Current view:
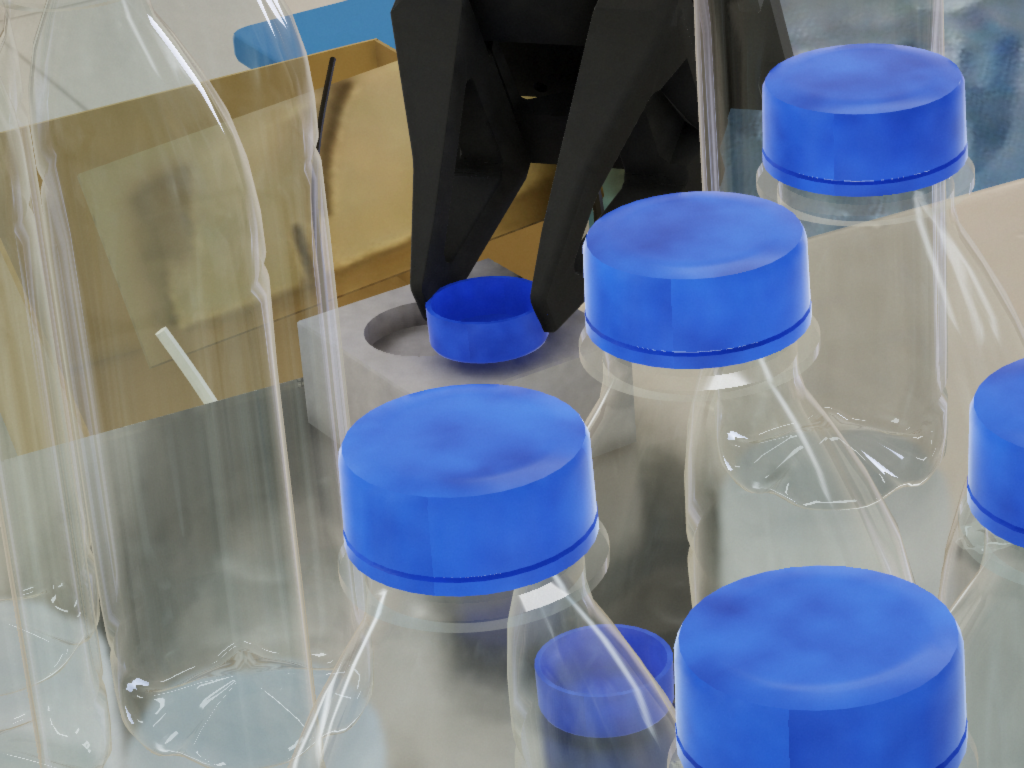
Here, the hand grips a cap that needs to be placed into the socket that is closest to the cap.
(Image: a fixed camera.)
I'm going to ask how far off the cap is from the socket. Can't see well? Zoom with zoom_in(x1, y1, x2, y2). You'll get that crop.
zoom_in(300, 160, 710, 570)
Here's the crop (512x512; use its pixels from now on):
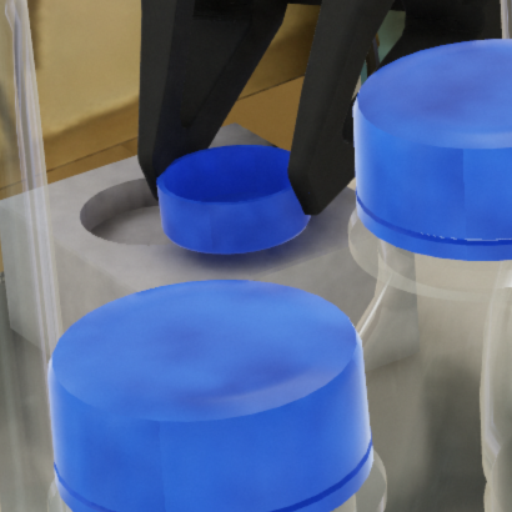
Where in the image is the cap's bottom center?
(237, 226)
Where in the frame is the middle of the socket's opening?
(159, 209)
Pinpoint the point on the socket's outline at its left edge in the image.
(79, 216)
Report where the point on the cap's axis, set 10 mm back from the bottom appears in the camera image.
(232, 179)
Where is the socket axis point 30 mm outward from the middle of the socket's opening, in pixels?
(147, 71)
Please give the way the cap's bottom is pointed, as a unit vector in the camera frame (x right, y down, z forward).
[0.08, 0.91, 0.41]
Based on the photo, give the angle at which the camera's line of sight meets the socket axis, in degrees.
64.8
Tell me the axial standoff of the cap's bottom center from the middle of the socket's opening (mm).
3.0
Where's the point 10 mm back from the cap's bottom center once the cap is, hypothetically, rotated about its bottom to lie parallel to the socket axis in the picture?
(233, 179)
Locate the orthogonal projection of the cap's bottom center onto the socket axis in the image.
(158, 196)
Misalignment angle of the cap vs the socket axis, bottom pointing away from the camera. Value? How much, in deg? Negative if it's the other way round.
-1.8
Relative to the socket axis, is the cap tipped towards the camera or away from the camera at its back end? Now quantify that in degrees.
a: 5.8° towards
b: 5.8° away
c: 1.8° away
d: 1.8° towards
c
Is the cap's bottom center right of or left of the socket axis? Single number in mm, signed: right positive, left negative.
14.9
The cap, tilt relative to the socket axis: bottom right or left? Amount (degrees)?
0.3° right
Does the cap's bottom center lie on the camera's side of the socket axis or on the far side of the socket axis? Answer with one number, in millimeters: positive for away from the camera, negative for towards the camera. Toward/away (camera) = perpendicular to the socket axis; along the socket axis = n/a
-16.9
